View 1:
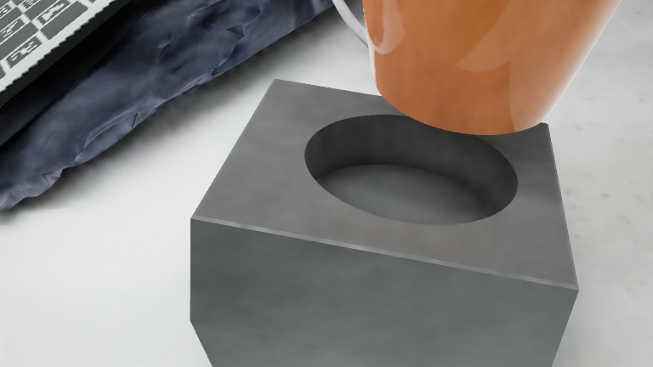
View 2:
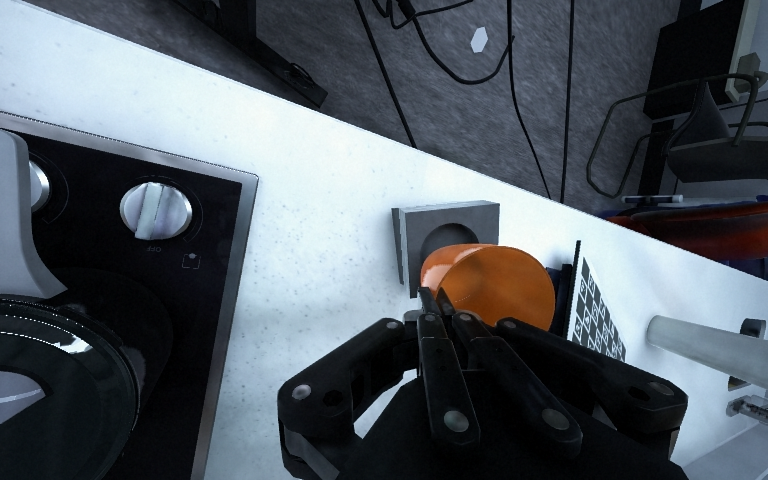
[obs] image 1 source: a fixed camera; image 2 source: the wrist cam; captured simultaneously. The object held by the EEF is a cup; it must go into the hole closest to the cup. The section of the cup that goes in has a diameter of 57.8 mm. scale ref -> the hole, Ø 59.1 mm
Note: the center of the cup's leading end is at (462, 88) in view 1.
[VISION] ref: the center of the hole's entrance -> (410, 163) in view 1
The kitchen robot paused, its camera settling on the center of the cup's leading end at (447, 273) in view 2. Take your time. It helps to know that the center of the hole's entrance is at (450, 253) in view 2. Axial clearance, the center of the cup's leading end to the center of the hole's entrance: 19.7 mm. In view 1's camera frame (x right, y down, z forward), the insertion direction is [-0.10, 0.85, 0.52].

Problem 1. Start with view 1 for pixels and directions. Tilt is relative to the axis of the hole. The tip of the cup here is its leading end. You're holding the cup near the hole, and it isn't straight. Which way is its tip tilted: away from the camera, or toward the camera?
away
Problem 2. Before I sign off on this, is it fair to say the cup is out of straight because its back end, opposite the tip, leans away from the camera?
No
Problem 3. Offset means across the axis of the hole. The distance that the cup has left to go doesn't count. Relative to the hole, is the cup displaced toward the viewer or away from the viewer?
Away from the viewer
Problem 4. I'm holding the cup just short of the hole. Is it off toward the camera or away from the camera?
It's off away from the camera.
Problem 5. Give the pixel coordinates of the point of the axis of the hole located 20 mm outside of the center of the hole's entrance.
(422, 97)
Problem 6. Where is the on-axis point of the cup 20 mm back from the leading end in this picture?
(476, 20)
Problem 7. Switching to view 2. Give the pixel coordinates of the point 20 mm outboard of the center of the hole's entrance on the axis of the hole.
(458, 260)
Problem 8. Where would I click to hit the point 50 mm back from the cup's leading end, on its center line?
(472, 293)
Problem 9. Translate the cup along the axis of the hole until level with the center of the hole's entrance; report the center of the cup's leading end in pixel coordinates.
(440, 266)
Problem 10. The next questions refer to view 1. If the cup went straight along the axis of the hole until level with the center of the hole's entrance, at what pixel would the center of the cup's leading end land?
(449, 150)
